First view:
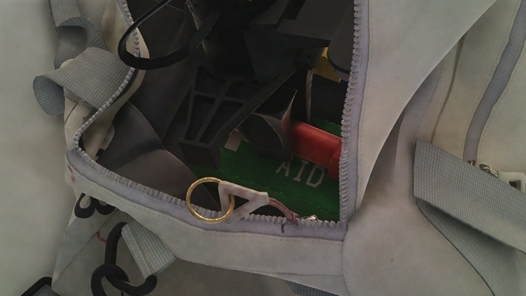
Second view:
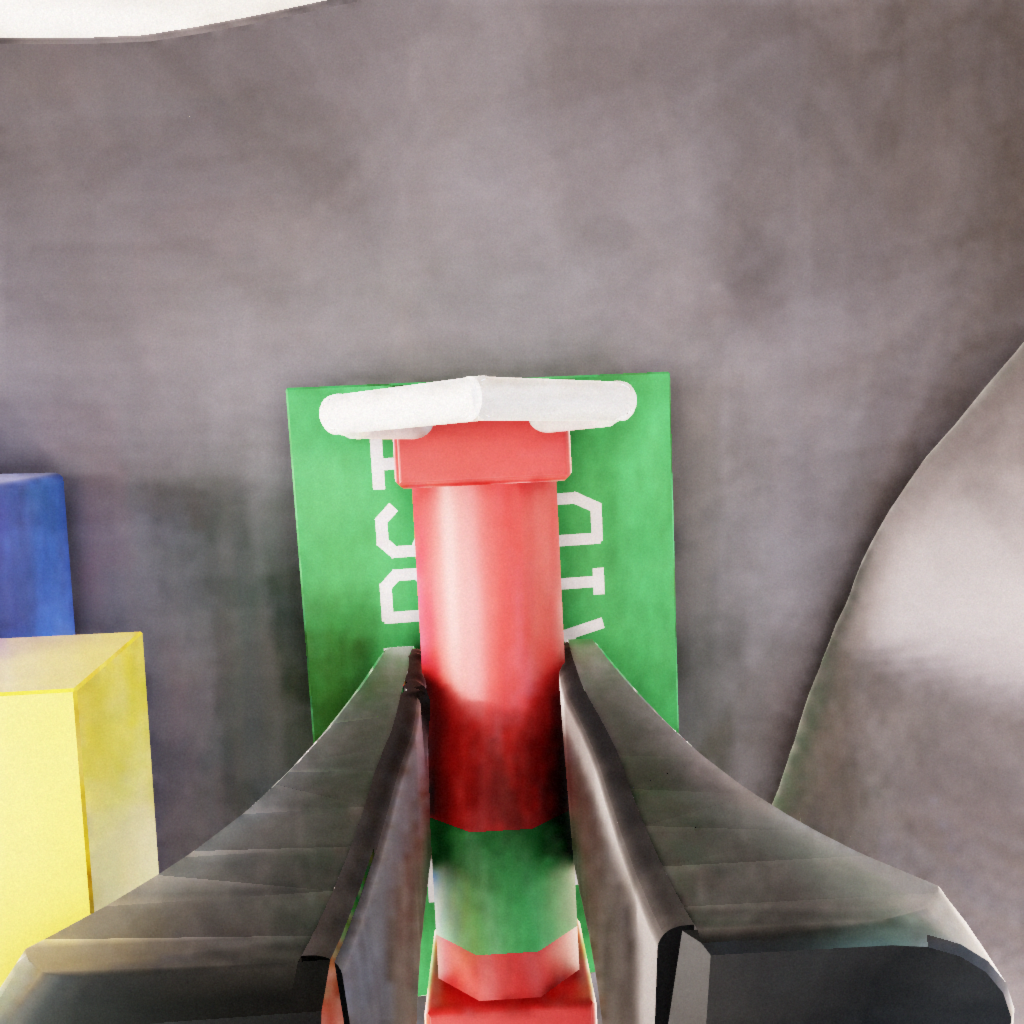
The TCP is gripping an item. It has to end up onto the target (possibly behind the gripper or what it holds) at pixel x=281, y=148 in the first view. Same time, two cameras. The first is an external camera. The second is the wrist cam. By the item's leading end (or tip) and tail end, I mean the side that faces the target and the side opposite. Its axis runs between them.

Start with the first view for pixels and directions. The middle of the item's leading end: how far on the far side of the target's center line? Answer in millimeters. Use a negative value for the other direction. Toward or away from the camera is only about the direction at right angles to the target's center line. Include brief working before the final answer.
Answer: The first view: leading end at (283, 143), target at (281, 148)
The second view: leading end at (496, 702), target at (499, 695)
Let g be the gap along the axis, d the offset away from the first view's camera, and s the offset to the right in the first view
s ≈ 1.1 mm
In the first view it looks 3.1 mm out along the axis: 0.5 g + 0.87 d = 3.1
In the second view it looks -0.8 mm across the axis (right is positive): -0.99 d - 0.11 s = -0.8
Solving: g = 5.0 mm, d = 0.7 mm
=> +0.7

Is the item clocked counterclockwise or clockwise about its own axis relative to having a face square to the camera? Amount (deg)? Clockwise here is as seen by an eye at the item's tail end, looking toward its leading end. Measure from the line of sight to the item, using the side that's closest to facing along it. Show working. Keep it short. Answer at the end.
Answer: Across its leading end, its midline runs from (216, 115) to (351, 171)
Square to the camera, that would run from (211, 128) to (355, 157)
So it's rolled about 13° clockwise
=> Clockwise, 13°

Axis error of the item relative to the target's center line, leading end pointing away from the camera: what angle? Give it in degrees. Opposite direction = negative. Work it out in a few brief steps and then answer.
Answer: Leading end at (283, 143)
10 mm back along its center line: (285, 134)
If it were straight, that would be at (283, 135)
The difference has a component of 0.9 px away from the camera
At about 1.42 px/mm, that's 0.9 / 1.42 = 0.6 mm
Its tail end leans asin(0.6 / 10) = 3° that way, so its leading end points toward the camera
=> -3
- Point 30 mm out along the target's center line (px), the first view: (281, 123)
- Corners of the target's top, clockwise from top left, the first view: (227, 84), (373, 136), (338, 214), (188, 159)
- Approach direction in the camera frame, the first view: [0.01, 0.50, 0.87]
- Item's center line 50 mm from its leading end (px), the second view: (500, 846)
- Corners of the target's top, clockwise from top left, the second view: (282, 385), (672, 368), (687, 963), (331, 1011)
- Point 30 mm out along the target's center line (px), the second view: (529, 776)
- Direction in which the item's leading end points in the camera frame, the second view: [-0.03, -0.04, 1.00]
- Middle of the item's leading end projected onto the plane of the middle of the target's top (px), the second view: (492, 691)
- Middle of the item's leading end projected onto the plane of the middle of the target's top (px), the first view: (283, 147)

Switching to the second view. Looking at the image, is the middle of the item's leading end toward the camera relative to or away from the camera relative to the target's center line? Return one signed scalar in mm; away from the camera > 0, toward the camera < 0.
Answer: -1.0

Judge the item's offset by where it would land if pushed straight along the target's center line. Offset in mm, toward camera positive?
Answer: 1.0 mm
